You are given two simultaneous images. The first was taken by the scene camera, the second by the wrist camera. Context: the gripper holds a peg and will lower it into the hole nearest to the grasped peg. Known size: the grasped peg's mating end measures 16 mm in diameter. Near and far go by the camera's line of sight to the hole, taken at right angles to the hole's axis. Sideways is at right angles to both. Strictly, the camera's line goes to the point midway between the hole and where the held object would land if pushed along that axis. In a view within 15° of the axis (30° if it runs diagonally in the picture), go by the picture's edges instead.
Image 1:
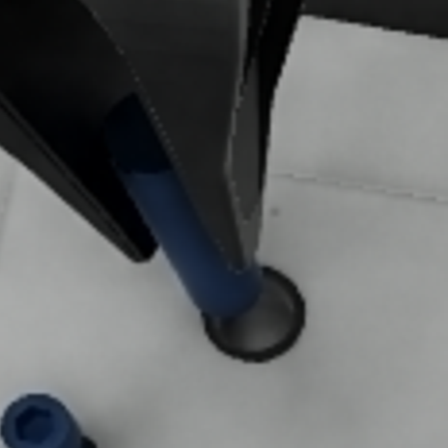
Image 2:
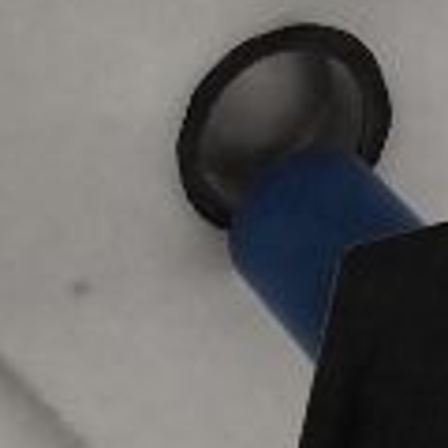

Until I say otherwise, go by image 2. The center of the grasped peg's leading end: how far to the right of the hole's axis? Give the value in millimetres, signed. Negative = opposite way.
-4.2
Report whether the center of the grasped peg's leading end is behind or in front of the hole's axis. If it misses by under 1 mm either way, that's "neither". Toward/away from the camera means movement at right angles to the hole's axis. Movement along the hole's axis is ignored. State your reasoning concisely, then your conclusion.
Image 2: leading end at [303, 219], hole at [286, 135]
Image 1: leading end at [225, 283], hole at [253, 312]
Let g be the gap along the axis, d the offset away from image 2's camera, and s the offset to the right in image 2
s ≈ -4.2 mm
In image 2 it looks 6.8 mm out along the axis: 0.58 g + 0.82 d + 0.02 s = 6.8
In image 1 it looks -4.0 mm across the axis (right is positive): -0.95 d - 0.3 s = -4.0
Solving: g = 4.0 mm, d = 5.5 mm
Answer: behind
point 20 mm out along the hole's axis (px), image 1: [240, 265]
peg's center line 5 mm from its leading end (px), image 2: [327, 246]
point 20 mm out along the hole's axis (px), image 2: [379, 233]
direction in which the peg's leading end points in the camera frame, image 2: [-0.52, -0.50, 0.69]
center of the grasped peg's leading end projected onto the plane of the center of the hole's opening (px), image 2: [286, 200]
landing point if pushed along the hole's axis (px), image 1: [228, 292]
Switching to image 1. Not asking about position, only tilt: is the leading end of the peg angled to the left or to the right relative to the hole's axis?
right
